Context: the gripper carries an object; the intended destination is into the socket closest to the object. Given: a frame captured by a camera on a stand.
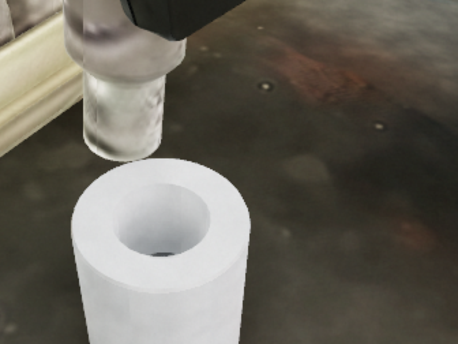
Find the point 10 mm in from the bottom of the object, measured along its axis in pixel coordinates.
(125, 59)
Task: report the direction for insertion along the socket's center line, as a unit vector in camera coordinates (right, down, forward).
[-0.05, 0.66, 0.75]
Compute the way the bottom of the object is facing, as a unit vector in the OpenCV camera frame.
[-0.13, 0.73, 0.67]
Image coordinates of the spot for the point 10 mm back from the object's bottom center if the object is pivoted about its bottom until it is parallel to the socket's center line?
(116, 64)
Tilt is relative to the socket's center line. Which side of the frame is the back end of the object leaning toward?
Right
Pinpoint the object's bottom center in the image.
(122, 139)
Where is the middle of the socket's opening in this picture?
(161, 218)
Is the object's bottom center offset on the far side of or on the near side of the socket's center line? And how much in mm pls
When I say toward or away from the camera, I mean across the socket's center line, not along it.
4.4 mm to the near side
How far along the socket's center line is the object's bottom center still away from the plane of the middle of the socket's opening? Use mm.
18.1 mm
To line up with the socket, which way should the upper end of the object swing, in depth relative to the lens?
Toward the lens
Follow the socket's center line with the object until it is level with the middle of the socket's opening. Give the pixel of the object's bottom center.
(131, 245)
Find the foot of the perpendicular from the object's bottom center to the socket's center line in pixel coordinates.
(157, 112)
